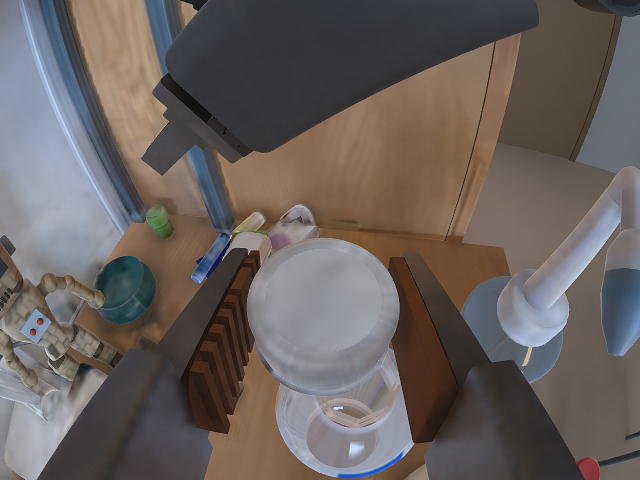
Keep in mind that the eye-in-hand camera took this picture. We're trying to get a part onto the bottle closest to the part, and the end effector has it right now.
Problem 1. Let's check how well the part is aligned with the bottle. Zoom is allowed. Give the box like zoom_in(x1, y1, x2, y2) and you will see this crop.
zoom_in(200, 180, 480, 460)
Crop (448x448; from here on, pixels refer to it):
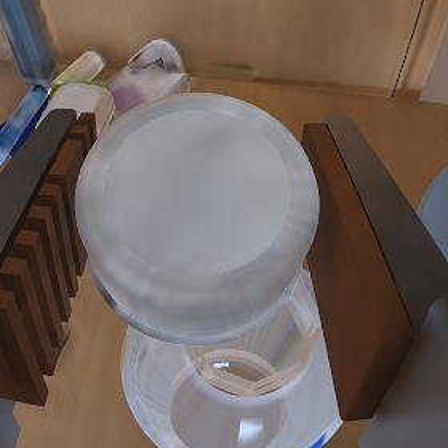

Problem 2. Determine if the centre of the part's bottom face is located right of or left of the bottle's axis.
Left

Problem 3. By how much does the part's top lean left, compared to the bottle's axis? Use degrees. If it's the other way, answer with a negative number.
-3

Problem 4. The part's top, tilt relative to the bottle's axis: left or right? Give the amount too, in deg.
Right, 3°

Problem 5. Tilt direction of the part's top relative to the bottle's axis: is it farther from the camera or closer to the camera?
Closer

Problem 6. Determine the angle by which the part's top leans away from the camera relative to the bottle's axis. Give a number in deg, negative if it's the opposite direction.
-4

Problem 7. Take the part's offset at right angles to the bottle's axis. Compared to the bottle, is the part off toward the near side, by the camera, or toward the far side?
Toward the far side, 5 mm.

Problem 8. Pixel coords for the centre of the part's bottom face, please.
[195, 240]

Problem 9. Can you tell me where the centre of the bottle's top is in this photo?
[253, 322]

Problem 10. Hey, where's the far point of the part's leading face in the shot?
[205, 149]

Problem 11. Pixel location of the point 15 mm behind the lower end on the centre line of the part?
[197, 193]

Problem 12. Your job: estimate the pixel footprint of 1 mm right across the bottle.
5.7

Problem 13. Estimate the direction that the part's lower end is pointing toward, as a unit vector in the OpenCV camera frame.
[-0.01, 0.61, 0.79]

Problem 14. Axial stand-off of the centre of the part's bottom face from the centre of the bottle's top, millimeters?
22 mm

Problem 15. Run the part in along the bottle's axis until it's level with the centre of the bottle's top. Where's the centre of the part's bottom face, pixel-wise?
[199, 290]

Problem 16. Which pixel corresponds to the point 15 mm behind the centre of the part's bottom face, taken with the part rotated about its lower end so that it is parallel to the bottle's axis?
[190, 184]
